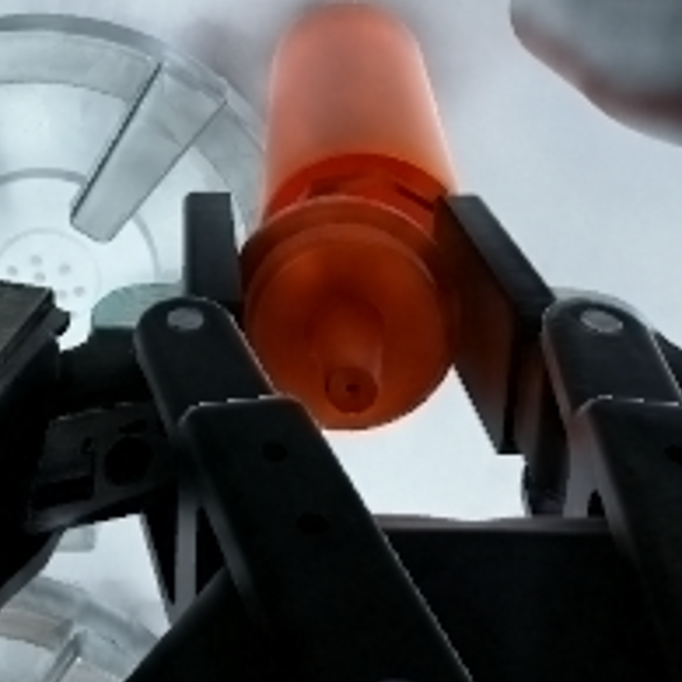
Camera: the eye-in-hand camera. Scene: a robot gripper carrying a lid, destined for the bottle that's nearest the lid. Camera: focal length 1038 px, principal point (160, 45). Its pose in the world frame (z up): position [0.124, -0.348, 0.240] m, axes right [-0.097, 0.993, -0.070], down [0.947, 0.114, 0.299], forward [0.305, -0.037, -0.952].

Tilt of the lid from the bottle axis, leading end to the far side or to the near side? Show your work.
If it were straight, the lid would be seen about 32° from end-on
It's seen about 19° from end-on
Its tail end leans 32 - 19 = 13° to the near side, so its leading end points to the far side
Answer: Far side

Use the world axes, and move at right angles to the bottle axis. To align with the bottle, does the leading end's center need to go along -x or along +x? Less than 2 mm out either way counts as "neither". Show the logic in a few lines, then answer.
Move right ≈ 5.3 mm, along [-0.32, 0.95, 0.00]
Move to the far side ≈ 0.3 mm, along [0.95, 0.32, 0.00]
x: 5.3 × -0.32 + 0.3 × 0.95 = -1.4 mm
Answer: neither

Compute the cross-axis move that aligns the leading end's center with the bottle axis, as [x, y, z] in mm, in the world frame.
[-1.4, 5.2, 0.0]

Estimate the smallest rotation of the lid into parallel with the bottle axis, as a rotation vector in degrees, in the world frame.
[-1, 14, 0]

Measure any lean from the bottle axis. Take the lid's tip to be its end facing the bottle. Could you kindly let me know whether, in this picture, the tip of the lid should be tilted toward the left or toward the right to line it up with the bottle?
The tip should be tilted toward the right.

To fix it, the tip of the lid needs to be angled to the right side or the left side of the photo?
It needs to be angled to the right side.

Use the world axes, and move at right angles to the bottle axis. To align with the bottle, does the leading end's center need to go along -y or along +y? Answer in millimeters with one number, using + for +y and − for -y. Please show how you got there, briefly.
Move right ≈ 5.3 mm, along [-0.32, 0.95, 0.00]
Move to the far side ≈ 0.3 mm, along [0.95, 0.32, 0.00]
y: 5.3 × 0.95 + 0.3 × 0.32 = 5.1 mm
Answer: +5.1

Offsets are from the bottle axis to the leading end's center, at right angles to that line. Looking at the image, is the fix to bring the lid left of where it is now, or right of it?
The fix is to bring it right.

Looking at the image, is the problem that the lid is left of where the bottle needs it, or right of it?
It's left of it.
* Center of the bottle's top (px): (363, 256)
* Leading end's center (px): (339, 307)
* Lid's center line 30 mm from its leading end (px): (365, 384)
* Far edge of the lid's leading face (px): (364, 418)
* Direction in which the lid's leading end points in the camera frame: [0.07, -0.07, 1.00]
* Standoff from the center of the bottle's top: 14.5 mm
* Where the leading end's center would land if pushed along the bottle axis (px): (331, 260)
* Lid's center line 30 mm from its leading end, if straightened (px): (362, 437)
